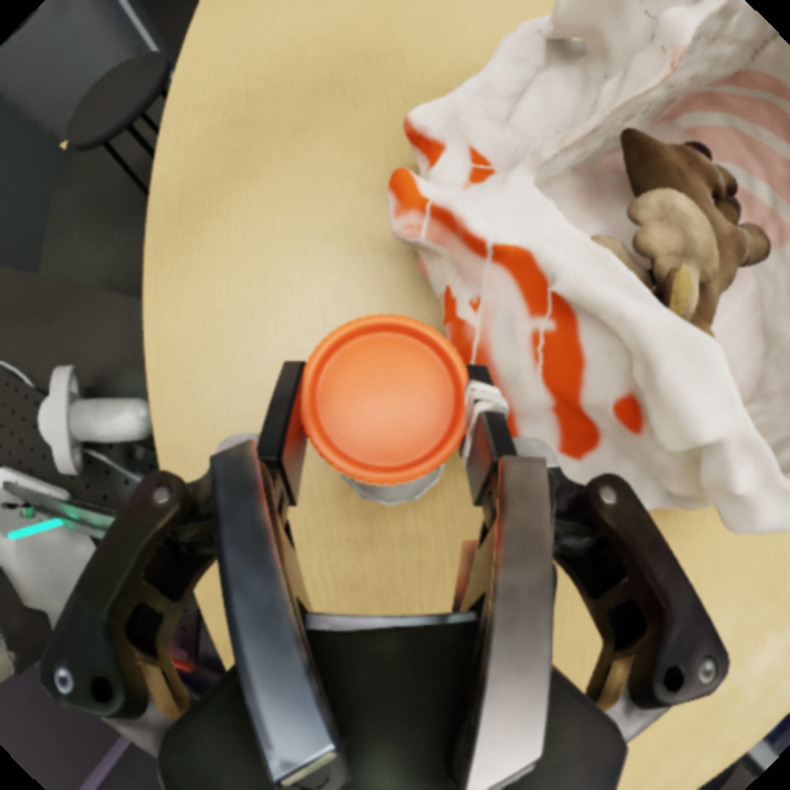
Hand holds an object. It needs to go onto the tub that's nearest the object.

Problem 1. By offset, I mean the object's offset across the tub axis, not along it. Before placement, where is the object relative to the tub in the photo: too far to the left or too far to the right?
It's too far to the left.

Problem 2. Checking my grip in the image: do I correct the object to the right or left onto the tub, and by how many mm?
Right, 2.0 mm

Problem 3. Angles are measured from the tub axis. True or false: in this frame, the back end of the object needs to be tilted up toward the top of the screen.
False

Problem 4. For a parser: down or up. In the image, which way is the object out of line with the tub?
up

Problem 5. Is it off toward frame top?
Yes

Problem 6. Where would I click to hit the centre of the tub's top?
x=391, y=450

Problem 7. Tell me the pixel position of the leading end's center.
x=385, y=401

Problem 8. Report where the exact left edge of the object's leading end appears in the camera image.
x=302, y=400

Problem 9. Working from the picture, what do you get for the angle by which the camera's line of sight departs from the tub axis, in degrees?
8°

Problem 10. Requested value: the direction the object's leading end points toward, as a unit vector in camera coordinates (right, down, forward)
[-0.05, 0.25, 0.97]

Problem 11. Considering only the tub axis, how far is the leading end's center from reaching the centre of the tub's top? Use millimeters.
Unclear from nearly end-on: about 28 to 43 mm. A side view would settle it.

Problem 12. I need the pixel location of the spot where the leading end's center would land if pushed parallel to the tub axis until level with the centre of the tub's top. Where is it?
x=386, y=400

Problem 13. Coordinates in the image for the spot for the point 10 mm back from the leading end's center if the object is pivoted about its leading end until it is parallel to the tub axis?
x=384, y=401

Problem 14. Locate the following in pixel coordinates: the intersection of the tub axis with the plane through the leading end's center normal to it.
x=391, y=464
